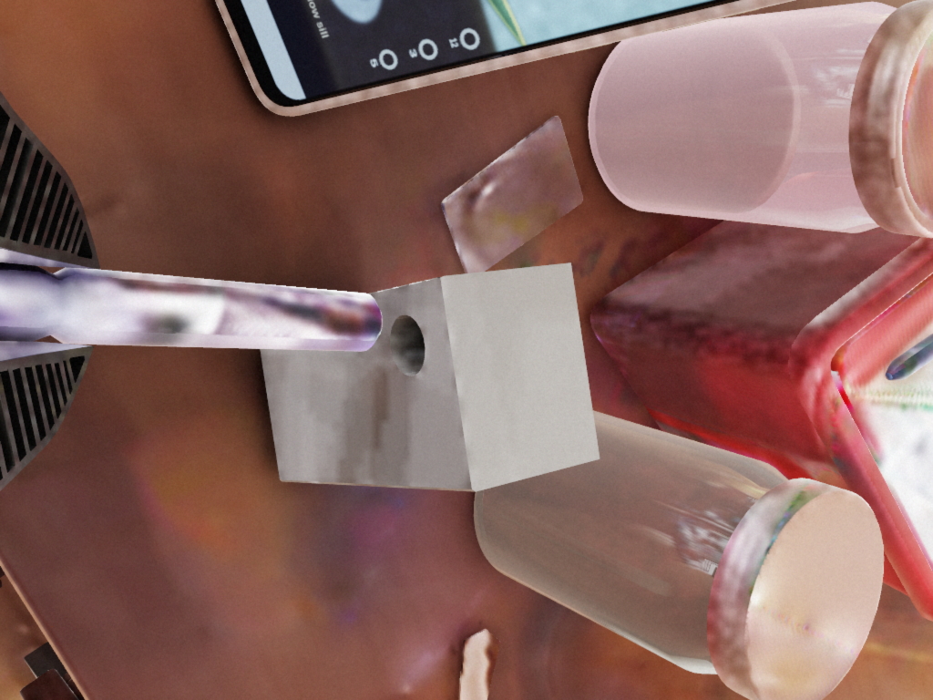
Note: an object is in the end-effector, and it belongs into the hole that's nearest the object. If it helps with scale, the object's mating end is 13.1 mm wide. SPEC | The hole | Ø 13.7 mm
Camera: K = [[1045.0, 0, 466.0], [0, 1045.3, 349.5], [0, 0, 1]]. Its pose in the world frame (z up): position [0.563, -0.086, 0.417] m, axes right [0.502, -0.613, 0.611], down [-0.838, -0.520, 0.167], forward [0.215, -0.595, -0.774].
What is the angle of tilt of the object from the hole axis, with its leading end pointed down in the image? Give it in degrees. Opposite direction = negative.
9

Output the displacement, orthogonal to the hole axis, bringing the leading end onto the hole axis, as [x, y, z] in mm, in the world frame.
[-3.8, -3.1, 5.8]

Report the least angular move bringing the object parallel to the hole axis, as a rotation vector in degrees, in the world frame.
[-2, -1, 9]

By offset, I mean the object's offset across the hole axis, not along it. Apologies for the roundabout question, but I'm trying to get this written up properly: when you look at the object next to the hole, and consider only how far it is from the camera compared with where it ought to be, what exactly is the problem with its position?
It's too far from the camera

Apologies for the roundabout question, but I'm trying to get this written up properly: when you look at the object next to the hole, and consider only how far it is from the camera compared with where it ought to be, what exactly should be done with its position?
Move it closer to the camera

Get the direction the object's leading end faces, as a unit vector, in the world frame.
[0.50, -0.87, -0.04]

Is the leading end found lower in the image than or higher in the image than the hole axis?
higher

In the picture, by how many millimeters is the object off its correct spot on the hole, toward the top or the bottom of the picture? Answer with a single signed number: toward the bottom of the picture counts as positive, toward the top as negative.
-6.1 mm

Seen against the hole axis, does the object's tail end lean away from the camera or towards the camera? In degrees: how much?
towards, 4°

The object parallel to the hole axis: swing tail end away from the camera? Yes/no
yes
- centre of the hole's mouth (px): [407, 345]
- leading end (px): [372, 322]
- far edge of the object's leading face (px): [358, 324]
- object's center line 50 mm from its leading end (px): [160, 310]
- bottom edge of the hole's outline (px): [411, 376]
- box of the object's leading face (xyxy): [358, 298, 386, 347]
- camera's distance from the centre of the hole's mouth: 23.4 cm
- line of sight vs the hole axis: 56°
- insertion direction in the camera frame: [0.79, -0.13, 0.60]

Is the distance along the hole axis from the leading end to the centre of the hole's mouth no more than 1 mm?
no
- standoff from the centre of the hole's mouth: 5.4 mm
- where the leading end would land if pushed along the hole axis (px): [392, 320]
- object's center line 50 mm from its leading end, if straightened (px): [155, 351]
